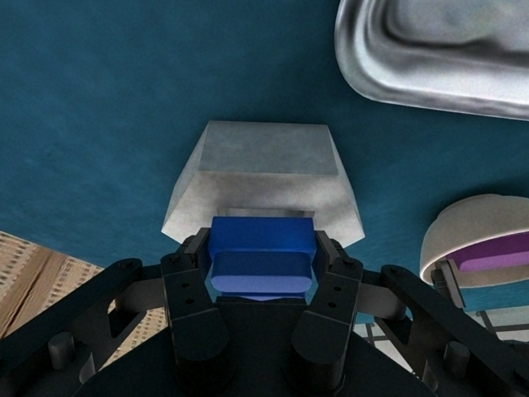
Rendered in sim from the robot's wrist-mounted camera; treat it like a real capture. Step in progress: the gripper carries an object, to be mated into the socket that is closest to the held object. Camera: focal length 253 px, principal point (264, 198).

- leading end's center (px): (262, 241)
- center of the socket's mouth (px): (264, 234)
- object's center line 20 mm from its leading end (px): (262, 268)
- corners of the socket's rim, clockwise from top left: (216, 208), (315, 210), (300, 255), (224, 253)
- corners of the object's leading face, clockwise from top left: (212, 215), (312, 216), (301, 261), (224, 260)
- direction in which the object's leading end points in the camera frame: [0.01, -0.78, 0.63]
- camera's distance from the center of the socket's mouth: 18.9 cm
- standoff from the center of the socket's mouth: 9 mm
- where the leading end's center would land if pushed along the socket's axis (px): (263, 230)
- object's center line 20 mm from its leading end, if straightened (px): (262, 268)

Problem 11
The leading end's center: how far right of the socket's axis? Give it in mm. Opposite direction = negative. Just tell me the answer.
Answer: -1

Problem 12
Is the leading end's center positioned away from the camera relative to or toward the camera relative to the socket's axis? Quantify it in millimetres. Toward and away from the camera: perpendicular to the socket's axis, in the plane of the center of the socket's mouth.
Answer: 6 mm toward

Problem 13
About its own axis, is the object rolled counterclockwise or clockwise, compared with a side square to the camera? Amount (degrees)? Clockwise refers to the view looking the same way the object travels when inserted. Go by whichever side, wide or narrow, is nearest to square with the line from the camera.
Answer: 1° counterclockwise

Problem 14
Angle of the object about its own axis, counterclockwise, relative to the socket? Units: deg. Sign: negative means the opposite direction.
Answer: +2

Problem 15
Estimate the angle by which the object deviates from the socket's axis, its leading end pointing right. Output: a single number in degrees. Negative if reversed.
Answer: 0
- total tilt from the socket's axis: 1°
